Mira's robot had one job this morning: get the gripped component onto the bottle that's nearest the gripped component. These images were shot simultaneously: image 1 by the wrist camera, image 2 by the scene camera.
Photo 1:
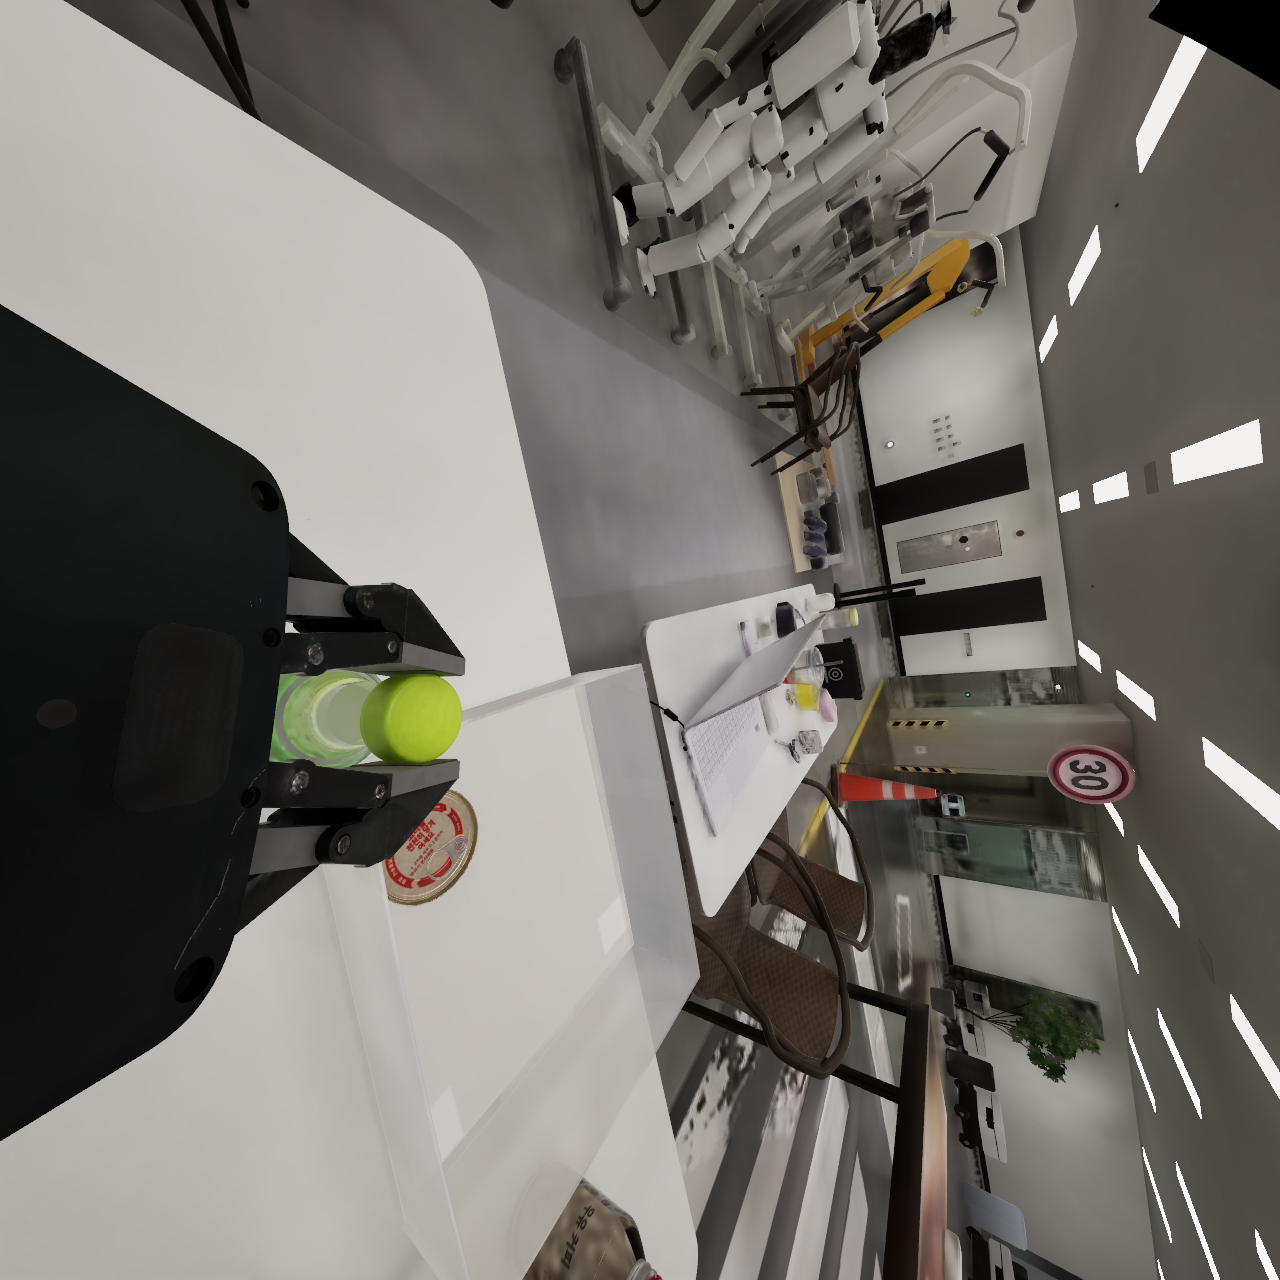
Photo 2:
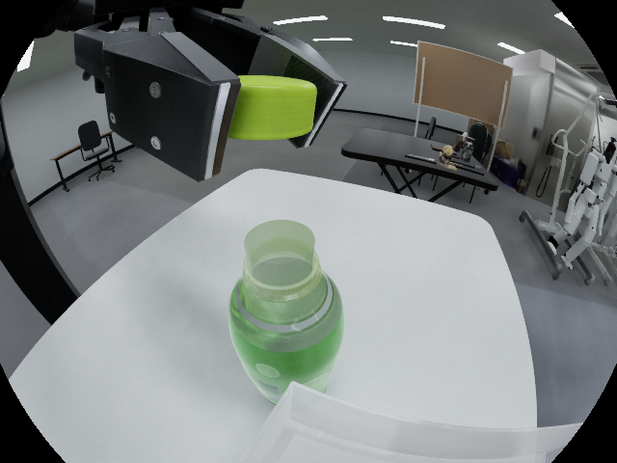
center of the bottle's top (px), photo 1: (363,712)
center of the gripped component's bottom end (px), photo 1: (404,717)
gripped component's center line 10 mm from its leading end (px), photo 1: (423,717)
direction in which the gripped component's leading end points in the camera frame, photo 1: [-0.89, 0.09, 0.45]
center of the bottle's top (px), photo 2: (279,239)
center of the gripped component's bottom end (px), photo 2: (258,121)
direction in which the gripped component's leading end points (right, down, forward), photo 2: [-0.13, 0.73, 0.67]
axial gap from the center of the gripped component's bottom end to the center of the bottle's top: 40.8 mm
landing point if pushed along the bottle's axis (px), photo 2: (267,238)
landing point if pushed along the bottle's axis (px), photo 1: (354,719)
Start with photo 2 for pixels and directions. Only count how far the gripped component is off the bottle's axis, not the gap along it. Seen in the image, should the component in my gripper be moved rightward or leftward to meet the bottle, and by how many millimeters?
Rightward, 4.1 mm
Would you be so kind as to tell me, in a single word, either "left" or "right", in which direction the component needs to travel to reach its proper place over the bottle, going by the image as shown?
right
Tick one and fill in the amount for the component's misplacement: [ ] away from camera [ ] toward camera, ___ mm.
Away from camera, 0.7 mm
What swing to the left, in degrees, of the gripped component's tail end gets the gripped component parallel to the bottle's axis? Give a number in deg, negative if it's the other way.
+5
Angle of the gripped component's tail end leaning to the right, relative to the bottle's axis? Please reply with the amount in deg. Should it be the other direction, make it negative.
+5
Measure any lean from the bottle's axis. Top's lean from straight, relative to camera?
7° toward the camera.
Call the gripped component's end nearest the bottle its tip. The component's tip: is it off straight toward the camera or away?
Away, by 7°.
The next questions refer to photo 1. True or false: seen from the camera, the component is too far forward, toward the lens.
True
